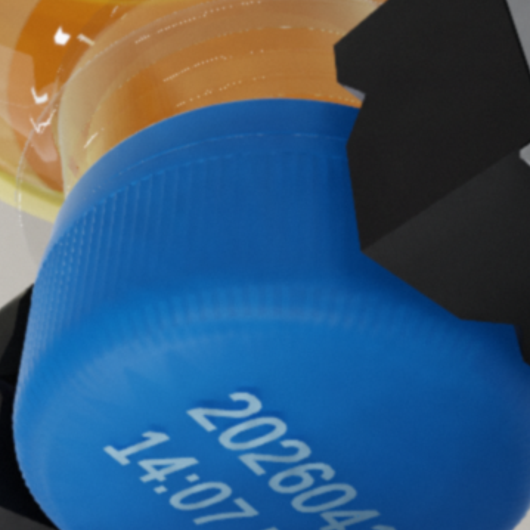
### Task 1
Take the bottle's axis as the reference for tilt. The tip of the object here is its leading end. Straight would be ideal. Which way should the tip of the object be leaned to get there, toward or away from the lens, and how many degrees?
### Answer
Toward the lens, 6°
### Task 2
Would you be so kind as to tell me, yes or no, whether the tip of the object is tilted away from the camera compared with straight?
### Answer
Yes
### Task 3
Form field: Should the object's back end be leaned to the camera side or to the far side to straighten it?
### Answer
The back end should be leaned 6° to the far side.
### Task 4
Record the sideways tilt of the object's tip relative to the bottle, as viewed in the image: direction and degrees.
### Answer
Right, 11°
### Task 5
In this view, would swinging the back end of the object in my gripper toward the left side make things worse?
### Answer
Yes
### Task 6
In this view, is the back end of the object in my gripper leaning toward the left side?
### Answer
Yes
